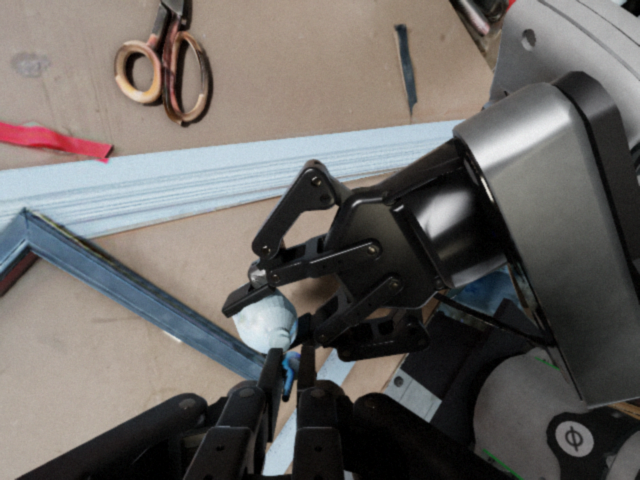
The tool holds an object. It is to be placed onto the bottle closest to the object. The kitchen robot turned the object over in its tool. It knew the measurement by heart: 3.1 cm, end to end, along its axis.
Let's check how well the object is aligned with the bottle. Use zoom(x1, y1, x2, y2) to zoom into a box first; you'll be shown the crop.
zoom(240, 320, 340, 420)
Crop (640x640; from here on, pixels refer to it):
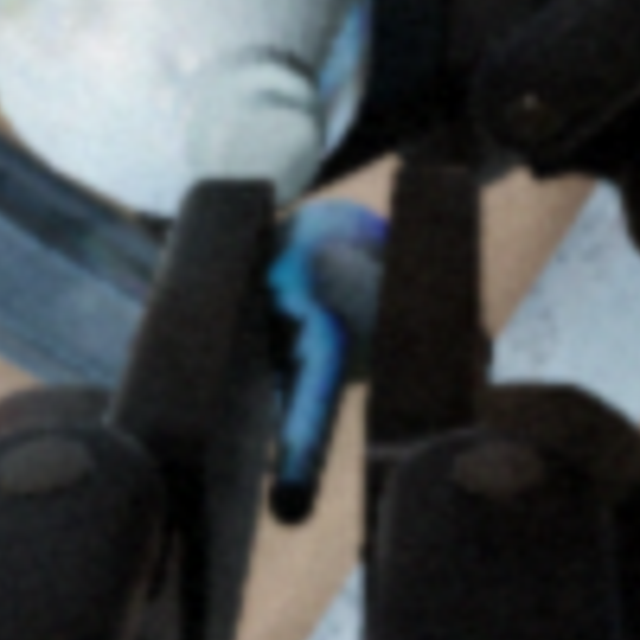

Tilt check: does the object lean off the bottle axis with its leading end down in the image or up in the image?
Down

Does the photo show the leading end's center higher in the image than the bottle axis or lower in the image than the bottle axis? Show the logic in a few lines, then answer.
Leading end at (333, 283), bottle at (271, 157)
Gap along the axis ≈ 17.8 mm
Pushed straight on, it lands at (267, 185)
Its miss has a component of 27.3 px down in the image
Scale that way ≈ 11.26 px/mm
Offset = 27.3 / 11.26 = 2.4 mm
=> Lower

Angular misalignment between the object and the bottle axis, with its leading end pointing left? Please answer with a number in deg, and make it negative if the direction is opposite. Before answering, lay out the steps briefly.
Leading end at (333, 283)
30 mm back along its center line: (287, 483)
If it were straight, that would be at (480, 504)
The difference has a component of 184.6 px left
At about 15.51 px/mm, that's 184.6 / 15.51 = 11.9 mm
Its back end leans asin(11.9 / 30) = 23° that way, so its leading end points right
=> -23
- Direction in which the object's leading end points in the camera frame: [0.01, -0.03, 1.00]
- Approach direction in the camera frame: [-0.39, -0.11, 0.91]
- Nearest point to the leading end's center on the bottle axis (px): (337, 253)
